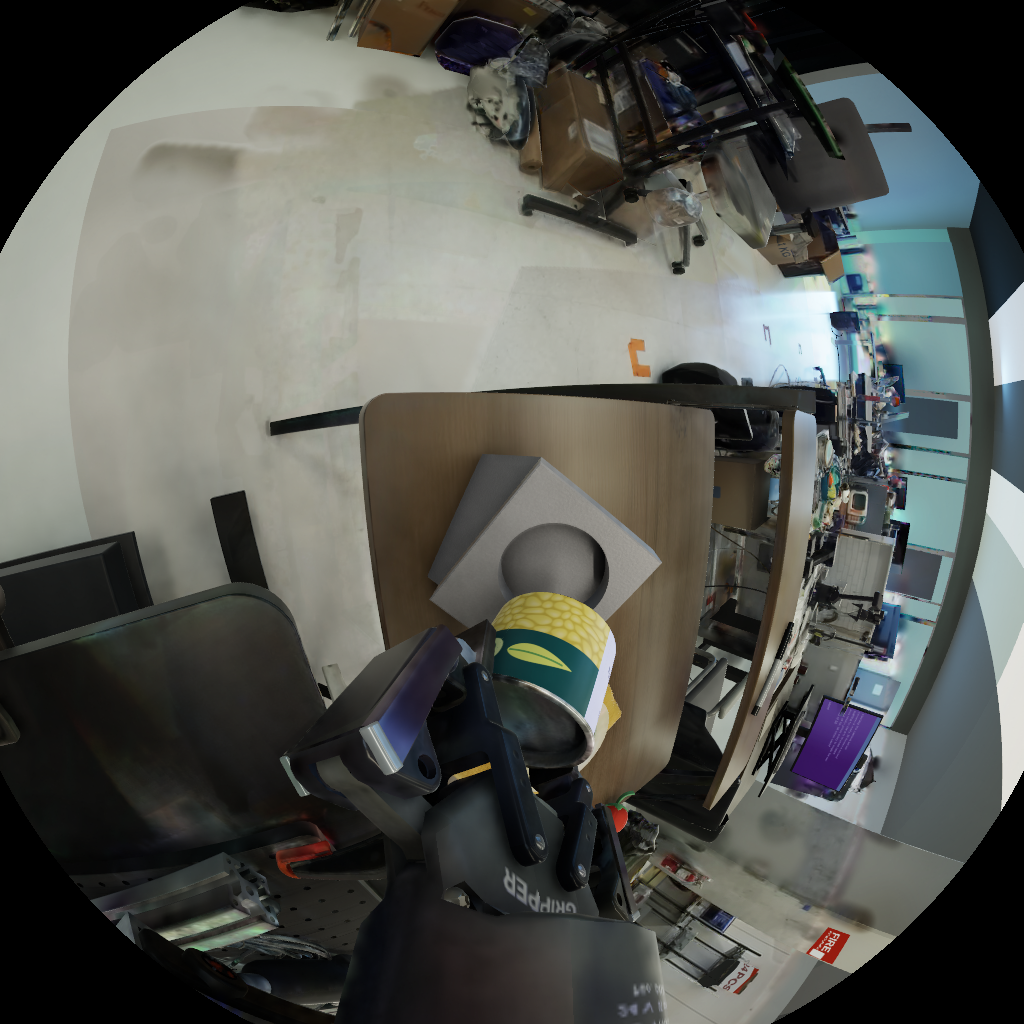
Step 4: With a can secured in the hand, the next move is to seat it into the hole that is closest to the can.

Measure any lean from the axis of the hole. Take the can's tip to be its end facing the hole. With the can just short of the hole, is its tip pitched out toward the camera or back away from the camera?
Out toward the camera
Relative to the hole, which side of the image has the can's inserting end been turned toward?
Right
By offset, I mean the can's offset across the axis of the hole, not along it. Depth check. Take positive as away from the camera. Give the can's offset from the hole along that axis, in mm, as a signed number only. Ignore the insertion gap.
+19.6
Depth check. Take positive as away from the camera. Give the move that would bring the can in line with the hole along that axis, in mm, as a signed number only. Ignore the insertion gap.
-19.6
